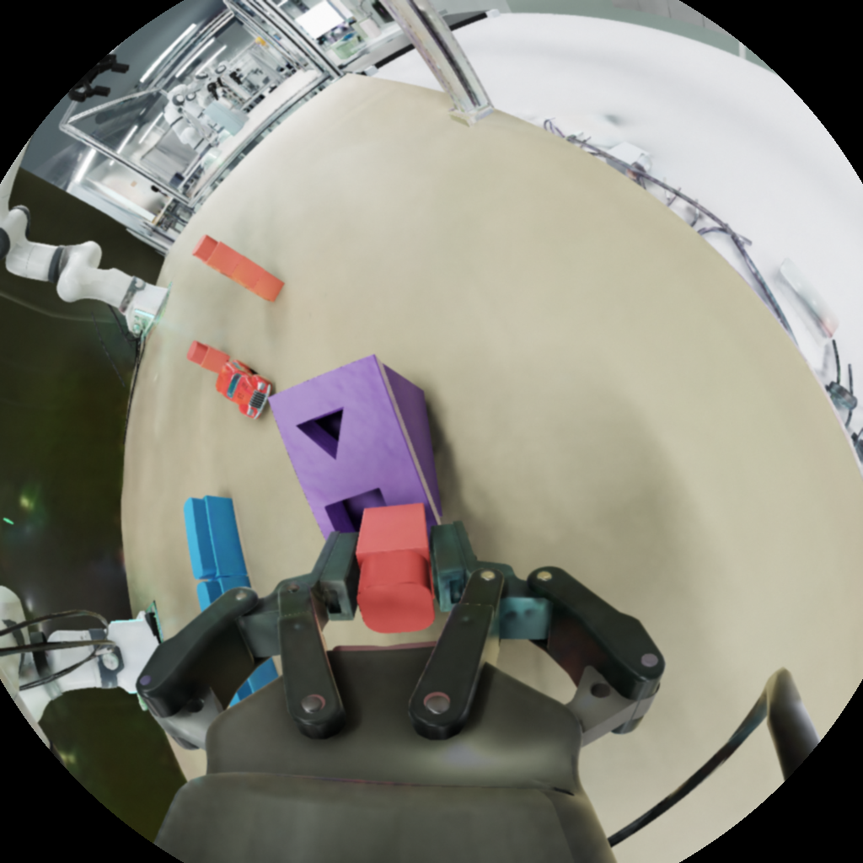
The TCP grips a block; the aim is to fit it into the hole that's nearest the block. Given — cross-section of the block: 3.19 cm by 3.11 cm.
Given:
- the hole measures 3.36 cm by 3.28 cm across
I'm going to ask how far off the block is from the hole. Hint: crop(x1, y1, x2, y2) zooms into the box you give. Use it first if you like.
crop(290, 450, 540, 700)
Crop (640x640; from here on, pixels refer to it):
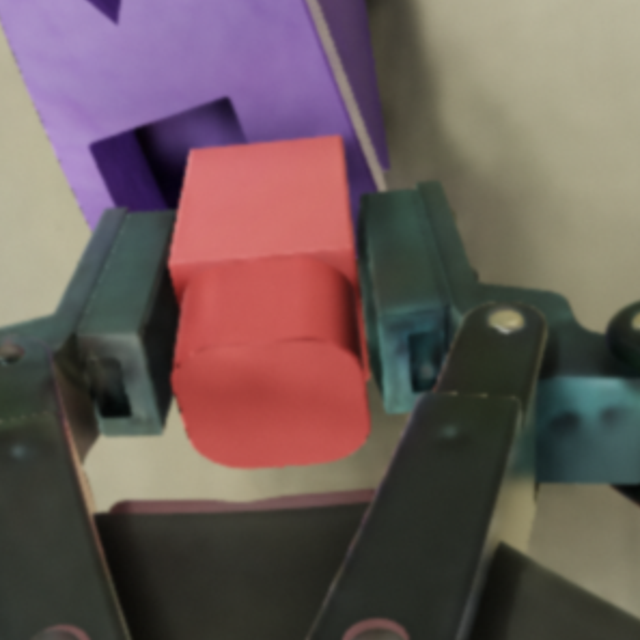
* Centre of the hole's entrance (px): [186, 191]
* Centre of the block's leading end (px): [275, 207]
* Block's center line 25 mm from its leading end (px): [274, 280]
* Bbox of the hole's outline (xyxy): [87, 95, 287, 278]
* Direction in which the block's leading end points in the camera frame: [-0.08, -0.29, 0.95]
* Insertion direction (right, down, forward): [-0.06, -0.10, 0.99]
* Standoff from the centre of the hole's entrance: 3.4 mm
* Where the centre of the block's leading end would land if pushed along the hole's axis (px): [276, 201]
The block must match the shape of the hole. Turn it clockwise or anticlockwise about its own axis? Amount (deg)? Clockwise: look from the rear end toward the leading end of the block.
14° anticlockwise
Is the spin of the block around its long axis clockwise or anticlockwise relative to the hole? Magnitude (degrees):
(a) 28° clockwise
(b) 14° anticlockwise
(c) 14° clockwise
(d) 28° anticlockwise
c
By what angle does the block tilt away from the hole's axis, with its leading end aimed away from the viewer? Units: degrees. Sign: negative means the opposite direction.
-10
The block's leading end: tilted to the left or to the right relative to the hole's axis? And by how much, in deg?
4° left
